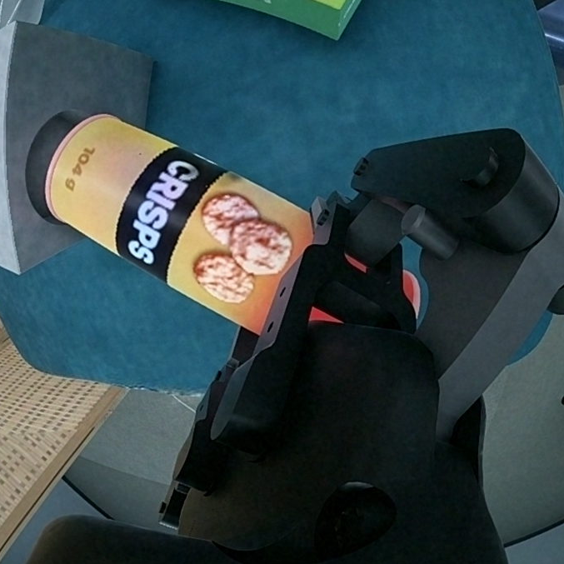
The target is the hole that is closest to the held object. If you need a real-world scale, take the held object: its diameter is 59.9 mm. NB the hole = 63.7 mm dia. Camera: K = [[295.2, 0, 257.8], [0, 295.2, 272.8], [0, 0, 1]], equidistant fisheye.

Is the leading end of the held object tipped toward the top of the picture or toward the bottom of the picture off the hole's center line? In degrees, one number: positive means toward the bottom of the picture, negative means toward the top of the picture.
-17
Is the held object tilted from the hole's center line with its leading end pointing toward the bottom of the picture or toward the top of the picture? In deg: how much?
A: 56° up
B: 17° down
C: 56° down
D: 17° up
D
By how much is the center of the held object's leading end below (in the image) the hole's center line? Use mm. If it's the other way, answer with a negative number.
0
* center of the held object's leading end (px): (88, 169)
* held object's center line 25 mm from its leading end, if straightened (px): (124, 172)
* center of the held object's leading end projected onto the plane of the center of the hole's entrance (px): (71, 167)
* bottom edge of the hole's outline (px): (65, 225)
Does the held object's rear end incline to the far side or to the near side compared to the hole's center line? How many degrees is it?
5° to the far side
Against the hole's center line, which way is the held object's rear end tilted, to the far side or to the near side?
far side
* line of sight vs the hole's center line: 43°
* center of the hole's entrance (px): (71, 167)
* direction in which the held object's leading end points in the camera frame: [-0.88, -0.48, -0.03]
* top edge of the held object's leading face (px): (111, 115)
